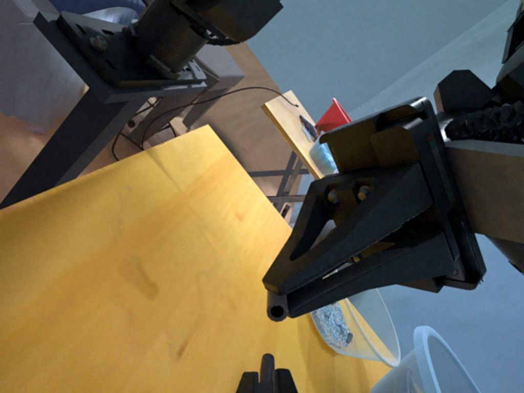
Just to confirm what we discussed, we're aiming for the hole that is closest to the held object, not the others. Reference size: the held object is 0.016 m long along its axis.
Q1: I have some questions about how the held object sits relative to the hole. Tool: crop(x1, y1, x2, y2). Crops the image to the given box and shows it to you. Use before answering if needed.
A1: crop(160, 243, 310, 393)
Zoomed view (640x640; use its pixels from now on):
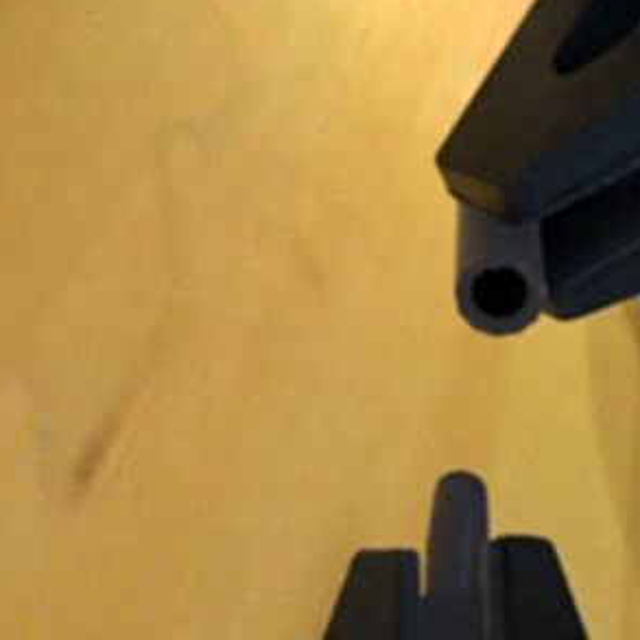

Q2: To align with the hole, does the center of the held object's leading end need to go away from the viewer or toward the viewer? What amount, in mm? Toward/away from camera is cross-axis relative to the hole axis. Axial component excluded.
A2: Toward, 8.8 mm

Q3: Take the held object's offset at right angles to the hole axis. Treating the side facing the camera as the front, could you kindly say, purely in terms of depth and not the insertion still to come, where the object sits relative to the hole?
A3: Behind it

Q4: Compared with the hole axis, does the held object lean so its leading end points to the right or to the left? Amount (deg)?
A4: Right, 1°

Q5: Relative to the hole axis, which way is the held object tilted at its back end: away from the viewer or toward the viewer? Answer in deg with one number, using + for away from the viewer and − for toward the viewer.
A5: 0

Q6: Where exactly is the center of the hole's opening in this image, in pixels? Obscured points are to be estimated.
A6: (500, 296)

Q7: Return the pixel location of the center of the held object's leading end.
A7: (460, 493)

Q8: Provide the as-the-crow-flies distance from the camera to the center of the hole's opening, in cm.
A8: 12.2 cm

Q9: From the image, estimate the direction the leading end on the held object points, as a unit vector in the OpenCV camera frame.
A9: [0.06, -0.20, 0.98]

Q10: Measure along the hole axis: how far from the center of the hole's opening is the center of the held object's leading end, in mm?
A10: 14.5 mm

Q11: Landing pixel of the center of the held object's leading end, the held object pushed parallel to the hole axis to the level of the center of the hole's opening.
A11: (465, 378)

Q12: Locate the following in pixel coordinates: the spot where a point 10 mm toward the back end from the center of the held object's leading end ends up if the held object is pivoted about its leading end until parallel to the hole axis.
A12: (456, 593)
